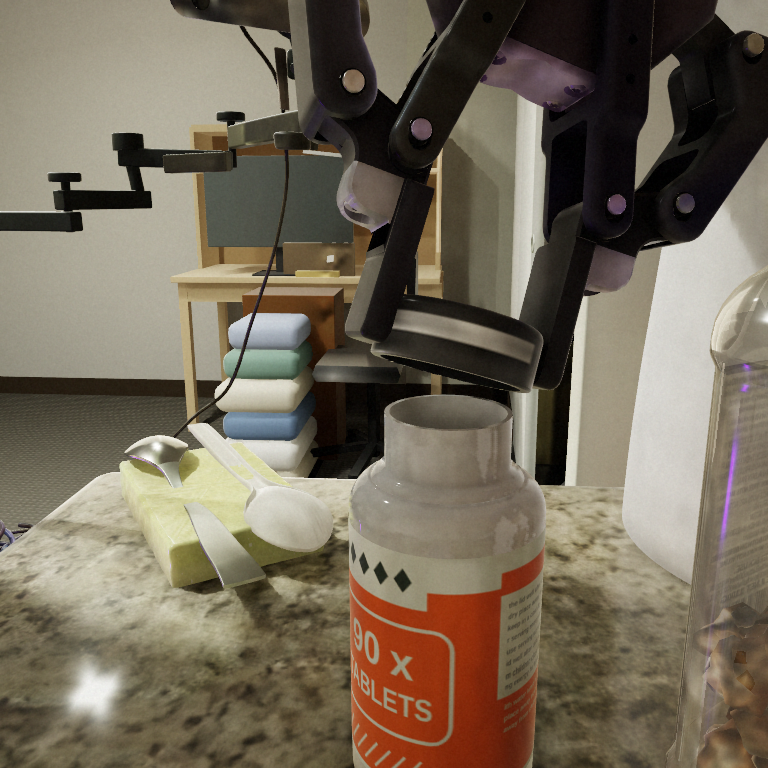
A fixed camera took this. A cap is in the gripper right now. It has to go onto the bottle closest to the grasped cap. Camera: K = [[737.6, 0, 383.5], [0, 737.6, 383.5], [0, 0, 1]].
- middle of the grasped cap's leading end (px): (449, 373)
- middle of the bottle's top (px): (447, 411)
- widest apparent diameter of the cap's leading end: 165 px
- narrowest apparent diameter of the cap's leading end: 11 px
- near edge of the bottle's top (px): (447, 431)
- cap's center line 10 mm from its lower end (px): (459, 333)
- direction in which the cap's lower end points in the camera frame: [-0.25, 0.97, -0.03]
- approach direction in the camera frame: [0.00, 0.97, 0.25]
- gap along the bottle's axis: 9.8 mm
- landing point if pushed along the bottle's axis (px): (448, 411)
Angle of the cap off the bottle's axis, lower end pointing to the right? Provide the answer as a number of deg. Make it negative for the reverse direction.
-13
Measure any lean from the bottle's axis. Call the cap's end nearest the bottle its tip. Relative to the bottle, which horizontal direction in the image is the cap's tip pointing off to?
Left
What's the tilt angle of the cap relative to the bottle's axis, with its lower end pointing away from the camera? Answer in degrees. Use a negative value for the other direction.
-17
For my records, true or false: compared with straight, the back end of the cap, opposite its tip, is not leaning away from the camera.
False
